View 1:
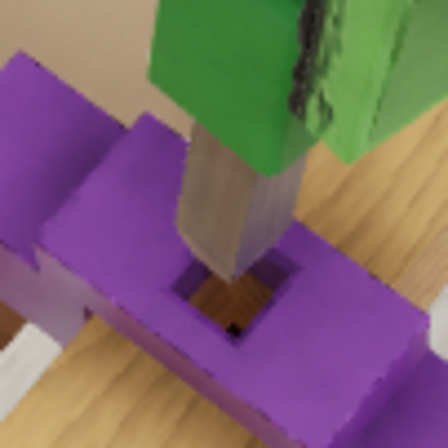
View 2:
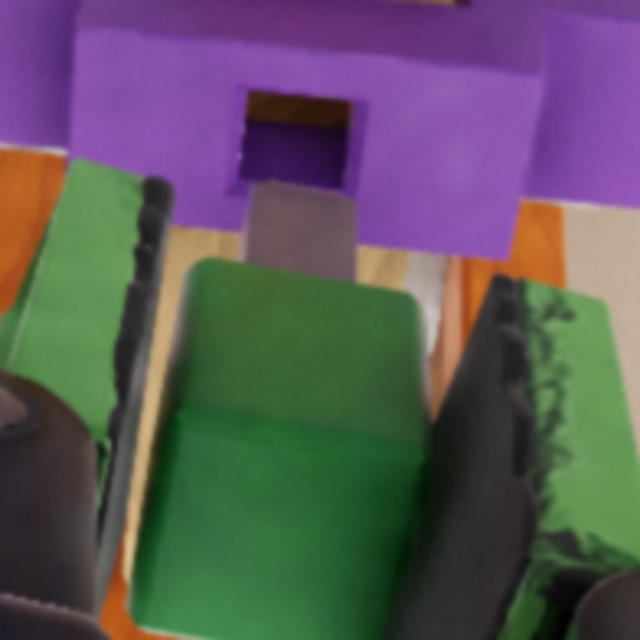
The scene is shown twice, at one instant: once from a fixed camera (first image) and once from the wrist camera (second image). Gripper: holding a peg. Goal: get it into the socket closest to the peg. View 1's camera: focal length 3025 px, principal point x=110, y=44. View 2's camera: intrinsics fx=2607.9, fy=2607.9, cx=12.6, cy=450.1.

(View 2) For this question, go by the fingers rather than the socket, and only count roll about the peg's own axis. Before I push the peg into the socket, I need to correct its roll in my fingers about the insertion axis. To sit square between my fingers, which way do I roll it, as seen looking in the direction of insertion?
Clockwise
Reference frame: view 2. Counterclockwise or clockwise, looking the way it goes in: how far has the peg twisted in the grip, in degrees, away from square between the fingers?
counterclockwise, 5.5 degrees
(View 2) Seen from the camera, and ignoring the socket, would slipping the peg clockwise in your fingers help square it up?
Yes
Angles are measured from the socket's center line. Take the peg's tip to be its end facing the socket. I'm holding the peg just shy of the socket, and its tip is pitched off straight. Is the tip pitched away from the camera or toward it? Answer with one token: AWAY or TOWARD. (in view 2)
AWAY
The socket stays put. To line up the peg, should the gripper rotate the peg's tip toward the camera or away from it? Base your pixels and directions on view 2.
Rotate the tip 13.8° toward the camera.
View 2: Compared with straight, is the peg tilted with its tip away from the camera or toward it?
It's tilted with its tip away from the camera.
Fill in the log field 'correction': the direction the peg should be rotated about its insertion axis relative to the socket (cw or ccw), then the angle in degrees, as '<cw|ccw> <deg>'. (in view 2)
ccw 4.5
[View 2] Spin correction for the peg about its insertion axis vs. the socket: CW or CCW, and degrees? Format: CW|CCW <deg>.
CCW 4.5
